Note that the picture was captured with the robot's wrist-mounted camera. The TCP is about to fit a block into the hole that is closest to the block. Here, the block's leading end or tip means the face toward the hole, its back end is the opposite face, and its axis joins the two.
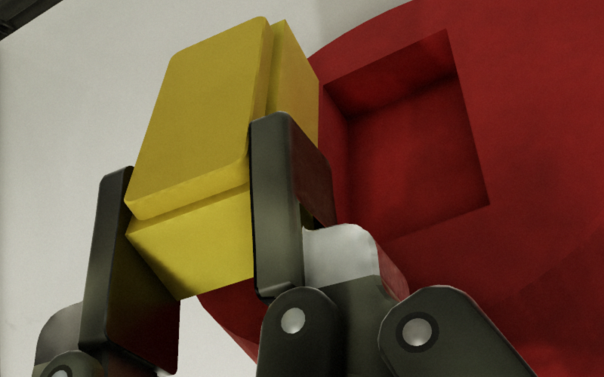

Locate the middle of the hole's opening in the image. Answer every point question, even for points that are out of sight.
[390, 133]
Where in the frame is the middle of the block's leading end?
[253, 179]
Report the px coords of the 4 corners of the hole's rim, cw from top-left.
[322, 85], [446, 27], [490, 204], [321, 265]
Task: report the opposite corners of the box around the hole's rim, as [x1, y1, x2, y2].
[321, 27, 490, 265]
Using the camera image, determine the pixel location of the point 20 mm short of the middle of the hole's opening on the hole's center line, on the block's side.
[350, 70]
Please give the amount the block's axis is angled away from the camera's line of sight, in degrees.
59°
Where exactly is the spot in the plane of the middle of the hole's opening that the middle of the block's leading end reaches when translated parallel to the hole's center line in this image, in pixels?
[284, 218]
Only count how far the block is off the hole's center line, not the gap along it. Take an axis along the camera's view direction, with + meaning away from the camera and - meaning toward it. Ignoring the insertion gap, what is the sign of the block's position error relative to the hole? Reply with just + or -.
-
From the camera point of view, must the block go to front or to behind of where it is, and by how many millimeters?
To behind, 3.6 mm
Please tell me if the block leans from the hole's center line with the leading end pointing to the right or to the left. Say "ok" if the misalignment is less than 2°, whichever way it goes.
left
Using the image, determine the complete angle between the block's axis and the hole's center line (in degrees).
5°
